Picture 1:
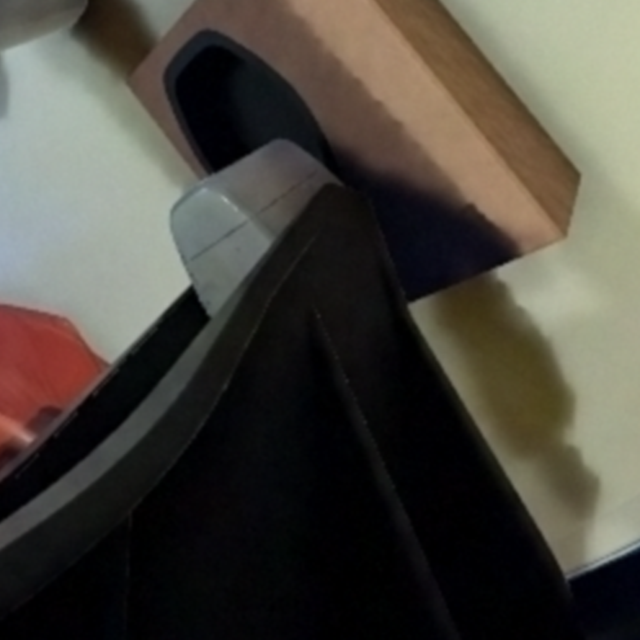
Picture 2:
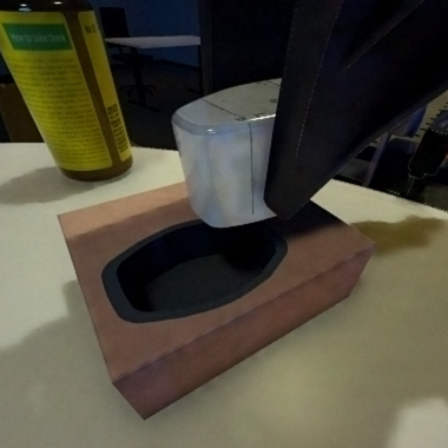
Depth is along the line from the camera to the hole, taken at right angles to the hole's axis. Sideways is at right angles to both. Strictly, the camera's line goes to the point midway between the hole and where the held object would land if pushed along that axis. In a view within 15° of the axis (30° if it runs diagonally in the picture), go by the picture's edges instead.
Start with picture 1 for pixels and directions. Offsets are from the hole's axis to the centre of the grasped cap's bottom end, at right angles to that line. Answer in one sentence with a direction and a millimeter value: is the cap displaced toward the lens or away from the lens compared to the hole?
It is displaced 5.5 mm toward the lens.
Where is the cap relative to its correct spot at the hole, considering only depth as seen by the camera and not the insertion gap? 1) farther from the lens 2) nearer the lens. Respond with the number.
2
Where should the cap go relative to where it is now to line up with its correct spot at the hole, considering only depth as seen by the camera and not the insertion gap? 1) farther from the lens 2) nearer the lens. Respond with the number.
1
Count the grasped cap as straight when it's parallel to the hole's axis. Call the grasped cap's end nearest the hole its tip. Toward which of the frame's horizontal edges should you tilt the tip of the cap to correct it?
Toward the top edge
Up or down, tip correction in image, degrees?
Up 5°
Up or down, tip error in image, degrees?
Down 5°
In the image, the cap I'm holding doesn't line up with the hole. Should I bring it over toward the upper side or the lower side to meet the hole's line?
upper
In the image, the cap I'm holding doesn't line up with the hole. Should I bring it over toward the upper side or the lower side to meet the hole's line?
upper
